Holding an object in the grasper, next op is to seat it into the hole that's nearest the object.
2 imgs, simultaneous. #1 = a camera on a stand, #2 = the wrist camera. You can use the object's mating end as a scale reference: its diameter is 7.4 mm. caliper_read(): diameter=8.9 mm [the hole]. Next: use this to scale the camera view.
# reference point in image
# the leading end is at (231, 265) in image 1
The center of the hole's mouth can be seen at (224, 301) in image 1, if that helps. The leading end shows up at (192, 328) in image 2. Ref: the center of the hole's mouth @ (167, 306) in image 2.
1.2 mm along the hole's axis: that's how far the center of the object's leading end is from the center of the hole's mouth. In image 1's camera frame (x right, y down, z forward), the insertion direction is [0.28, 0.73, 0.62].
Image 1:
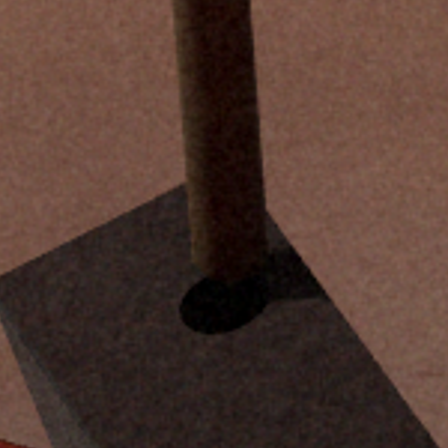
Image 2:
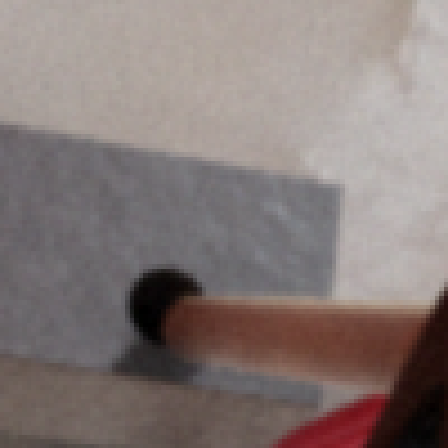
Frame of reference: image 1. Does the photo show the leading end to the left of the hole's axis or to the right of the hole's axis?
right
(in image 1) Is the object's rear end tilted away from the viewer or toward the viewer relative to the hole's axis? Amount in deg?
away, 5°
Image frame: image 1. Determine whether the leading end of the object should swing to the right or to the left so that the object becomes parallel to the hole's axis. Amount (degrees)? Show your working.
Leading end at (231, 265)
20 mm back along its center line: (217, 87)
If it were straight, that would be at (172, 110)
The difference has a component of 50.3 px to the right
At about 10.72 px/mm, that's 50.3 / 10.72 = 4.7 mm
Its rear end leans asin(4.7 / 20) = 14° that way, so its leading end points to the left
So: right, 14°
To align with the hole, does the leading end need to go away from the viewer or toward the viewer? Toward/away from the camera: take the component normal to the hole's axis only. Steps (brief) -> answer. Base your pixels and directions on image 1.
Image 1: leading end at (231, 265), hole at (224, 301)
Image 2: leading end at (192, 328), hole at (167, 306)
Let g be the gap along the axis, d the offset away from image 1's camera, and s the offset to the right in image 1
s ≈ 1.8 mm
In image 1 it looks 3.0 mm out along the axis: 0.77 g + 0.64 d = 3.0
In image 2 it looks 3.6 mm across the axis (right is positive): 0.92 d + 0.39 s = 3.6
Solving: g = 1.3 mm, d = 3.2 mm
So: toward
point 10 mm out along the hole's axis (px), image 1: (195, 224)
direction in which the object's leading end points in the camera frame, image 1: [0.07, 0.84, 0.54]
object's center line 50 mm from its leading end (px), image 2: (313, 340)
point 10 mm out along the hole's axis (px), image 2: (186, 284)
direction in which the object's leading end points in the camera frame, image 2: [-0.26, 0.08, 0.96]
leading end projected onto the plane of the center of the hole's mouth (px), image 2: (189, 330)
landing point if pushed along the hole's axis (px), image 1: (235, 274)
